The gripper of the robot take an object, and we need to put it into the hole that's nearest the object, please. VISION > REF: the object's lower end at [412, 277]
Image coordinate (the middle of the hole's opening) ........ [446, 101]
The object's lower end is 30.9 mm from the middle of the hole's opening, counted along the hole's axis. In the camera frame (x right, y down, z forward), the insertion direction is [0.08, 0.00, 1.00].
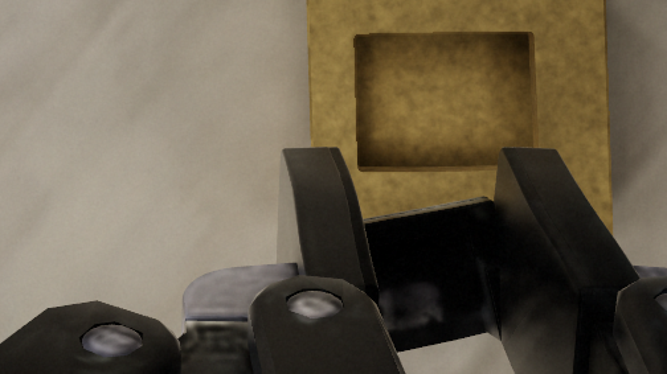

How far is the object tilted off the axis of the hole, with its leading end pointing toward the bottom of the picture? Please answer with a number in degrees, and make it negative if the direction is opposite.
1
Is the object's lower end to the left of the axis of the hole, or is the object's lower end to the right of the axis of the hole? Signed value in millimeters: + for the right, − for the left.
-6.6
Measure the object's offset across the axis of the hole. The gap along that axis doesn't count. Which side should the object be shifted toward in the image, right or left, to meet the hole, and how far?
Right, 6.6 mm
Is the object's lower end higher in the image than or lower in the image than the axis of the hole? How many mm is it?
19.7 mm lower
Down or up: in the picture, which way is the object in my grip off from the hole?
down
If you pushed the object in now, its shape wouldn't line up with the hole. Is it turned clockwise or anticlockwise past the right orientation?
It's turned anticlockwise past it.
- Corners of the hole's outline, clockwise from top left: [353, 34], [535, 29], [539, 169], [357, 173]
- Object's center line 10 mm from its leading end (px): [427, 293]
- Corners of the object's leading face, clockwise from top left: [309, 229], [487, 192], [514, 325], [336, 363]
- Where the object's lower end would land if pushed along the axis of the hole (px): [400, 234]
